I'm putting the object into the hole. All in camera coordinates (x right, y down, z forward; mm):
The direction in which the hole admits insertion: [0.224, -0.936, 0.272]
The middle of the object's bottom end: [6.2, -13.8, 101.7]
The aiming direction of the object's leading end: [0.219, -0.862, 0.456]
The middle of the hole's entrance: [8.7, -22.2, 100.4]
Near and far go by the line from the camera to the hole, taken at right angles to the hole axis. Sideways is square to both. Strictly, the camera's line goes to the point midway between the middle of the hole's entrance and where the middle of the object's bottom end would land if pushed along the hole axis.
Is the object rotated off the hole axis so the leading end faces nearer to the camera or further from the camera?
Further
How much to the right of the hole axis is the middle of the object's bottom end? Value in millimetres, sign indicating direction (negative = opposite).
-0.6
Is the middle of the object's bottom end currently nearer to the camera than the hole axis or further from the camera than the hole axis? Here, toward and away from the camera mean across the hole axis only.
Further
